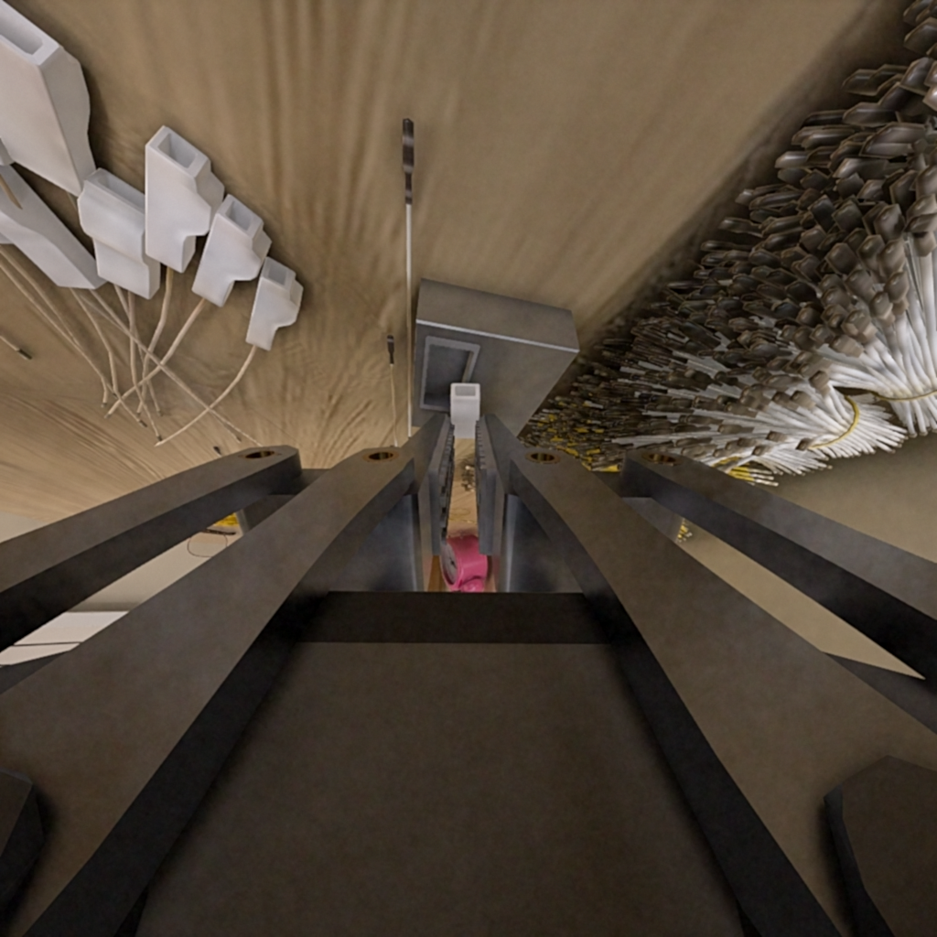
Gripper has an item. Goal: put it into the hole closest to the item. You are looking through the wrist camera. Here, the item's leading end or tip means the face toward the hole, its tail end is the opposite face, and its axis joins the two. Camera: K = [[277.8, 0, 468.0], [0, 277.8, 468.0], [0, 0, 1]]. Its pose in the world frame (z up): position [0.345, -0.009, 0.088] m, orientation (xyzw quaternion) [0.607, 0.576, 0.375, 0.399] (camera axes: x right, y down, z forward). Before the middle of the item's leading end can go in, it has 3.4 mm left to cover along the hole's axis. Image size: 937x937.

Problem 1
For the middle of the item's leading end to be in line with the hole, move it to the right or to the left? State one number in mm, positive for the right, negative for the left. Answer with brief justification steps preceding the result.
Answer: Leading end at [465, 406], hole at [445, 381]
Gap along the axis ≈ 3.4 mm
Pushed straight in, it lands at [465, 399]
Its miss has a component of 20.2 px to the right
Scale that way ≈ 2.65 px/mm
Offset = 20.2 / 2.65 = 7.6 mm
So: -7.6
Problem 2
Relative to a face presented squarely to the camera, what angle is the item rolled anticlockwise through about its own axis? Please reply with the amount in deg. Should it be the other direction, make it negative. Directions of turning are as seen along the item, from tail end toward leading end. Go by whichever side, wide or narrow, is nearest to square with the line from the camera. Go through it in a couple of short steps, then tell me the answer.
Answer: Across its leading end, its midline runs from [452, 406] to [477, 406]
Square to the camera, that would run from [452, 406] to [477, 406]
So it's rolled about 0°
So: 0
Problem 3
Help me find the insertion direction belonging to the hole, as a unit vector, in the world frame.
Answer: [0.00, 0.00, -1.00]
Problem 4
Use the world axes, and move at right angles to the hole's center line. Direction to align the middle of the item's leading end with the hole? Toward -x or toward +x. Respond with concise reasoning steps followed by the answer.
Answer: Move to the right ≈ -7.6 mm, along [0.11, 0.99, 0.00]
Move further from the camera ≈ -10.0 mm, along [0.99, -0.11, 0.00]
x: -7.6 × 0.11 + -10.0 × 0.99 = -10.7 mm
So: -x
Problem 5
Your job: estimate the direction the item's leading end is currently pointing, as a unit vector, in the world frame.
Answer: [0.01, 0.00, -1.00]
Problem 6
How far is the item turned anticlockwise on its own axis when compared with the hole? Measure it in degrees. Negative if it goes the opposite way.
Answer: 11
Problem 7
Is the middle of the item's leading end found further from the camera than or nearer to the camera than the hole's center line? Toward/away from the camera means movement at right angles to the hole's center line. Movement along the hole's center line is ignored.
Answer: further
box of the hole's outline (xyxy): [423, 343, 474, 408]
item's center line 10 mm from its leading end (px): [465, 428]
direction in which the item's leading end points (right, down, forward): [0.01, -0.91, 0.41]
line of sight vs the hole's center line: 49°
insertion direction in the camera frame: [0.00, -0.92, 0.40]
